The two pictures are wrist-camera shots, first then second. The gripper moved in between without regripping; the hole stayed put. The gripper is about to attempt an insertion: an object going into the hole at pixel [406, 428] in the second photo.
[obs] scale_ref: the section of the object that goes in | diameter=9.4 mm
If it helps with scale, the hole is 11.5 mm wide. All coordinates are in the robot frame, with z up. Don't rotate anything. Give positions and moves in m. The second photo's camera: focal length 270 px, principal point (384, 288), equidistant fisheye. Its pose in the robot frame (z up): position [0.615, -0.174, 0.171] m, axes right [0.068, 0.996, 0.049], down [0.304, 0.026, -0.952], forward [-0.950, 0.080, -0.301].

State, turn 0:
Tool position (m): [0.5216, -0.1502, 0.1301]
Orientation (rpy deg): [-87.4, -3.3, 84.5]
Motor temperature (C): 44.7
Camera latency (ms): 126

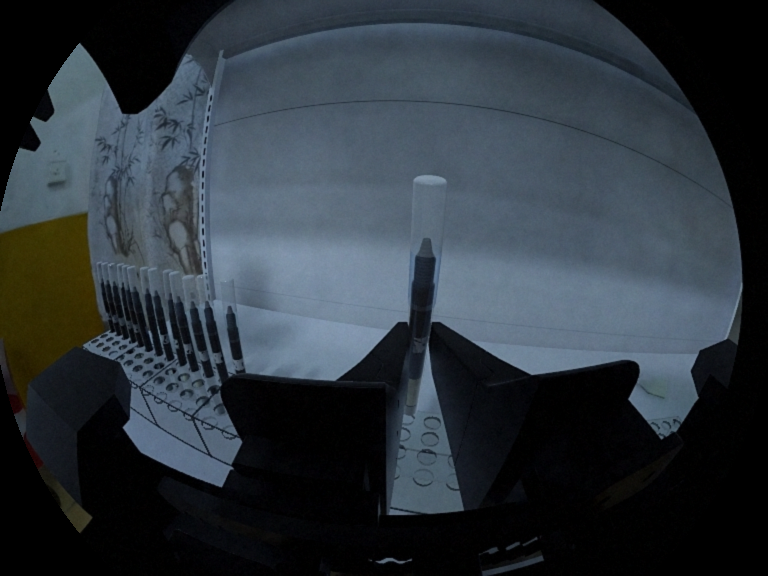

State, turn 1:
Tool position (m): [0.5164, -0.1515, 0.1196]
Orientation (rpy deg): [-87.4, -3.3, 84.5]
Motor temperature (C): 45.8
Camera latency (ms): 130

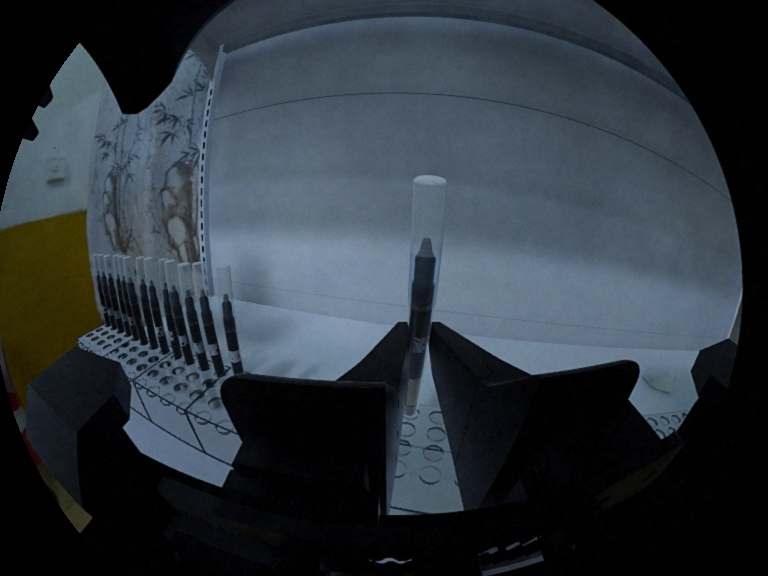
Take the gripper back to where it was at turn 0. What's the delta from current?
[0.0052, 0.0013, 0.0105]
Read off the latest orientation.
[-87.4, -3.3, 84.5]
